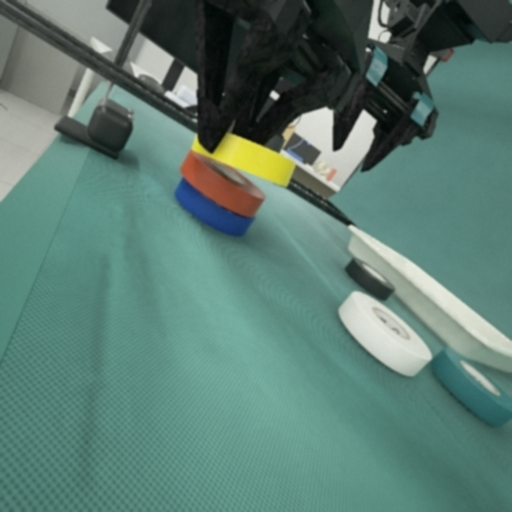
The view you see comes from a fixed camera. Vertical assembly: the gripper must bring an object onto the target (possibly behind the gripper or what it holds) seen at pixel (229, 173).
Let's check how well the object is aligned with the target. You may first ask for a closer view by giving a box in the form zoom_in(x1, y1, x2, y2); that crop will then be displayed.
zoom_in(130, 90, 310, 270)
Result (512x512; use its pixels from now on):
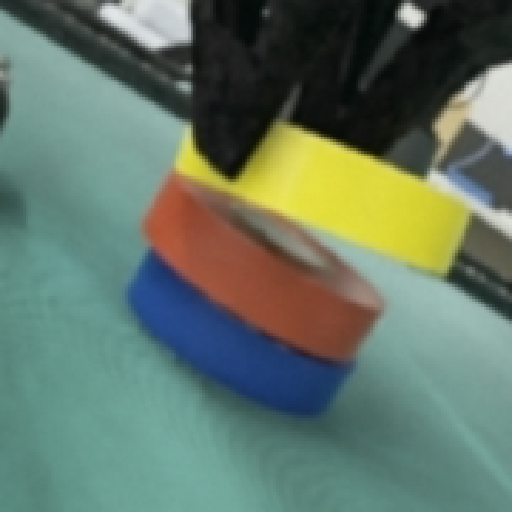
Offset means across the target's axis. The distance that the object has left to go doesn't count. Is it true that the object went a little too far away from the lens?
No
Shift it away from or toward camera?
Away
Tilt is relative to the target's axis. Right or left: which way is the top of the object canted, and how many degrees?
Left, 12 degrees
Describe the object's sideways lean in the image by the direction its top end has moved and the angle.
Left, 12°
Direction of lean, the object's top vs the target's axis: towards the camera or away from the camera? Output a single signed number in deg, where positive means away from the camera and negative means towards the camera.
7
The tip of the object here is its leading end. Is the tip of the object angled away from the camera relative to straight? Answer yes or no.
no
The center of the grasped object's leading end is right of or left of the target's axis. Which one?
right
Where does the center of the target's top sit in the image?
[283, 236]
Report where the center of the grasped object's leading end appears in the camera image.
[312, 224]
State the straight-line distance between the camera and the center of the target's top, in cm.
29.4 cm
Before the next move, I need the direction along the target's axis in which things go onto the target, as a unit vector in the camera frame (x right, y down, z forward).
[-0.55, 0.78, 0.31]
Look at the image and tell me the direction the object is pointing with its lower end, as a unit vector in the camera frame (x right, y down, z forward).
[-0.36, 0.91, 0.23]
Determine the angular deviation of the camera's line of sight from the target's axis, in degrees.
81
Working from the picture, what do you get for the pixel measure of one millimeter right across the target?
3.4
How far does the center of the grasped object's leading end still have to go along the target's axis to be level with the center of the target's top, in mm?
11.4 mm
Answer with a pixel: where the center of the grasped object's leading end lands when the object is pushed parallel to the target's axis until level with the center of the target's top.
[290, 260]
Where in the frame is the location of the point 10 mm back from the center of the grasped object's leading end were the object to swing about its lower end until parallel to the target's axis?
[332, 192]
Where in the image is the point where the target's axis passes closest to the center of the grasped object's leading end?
[303, 203]
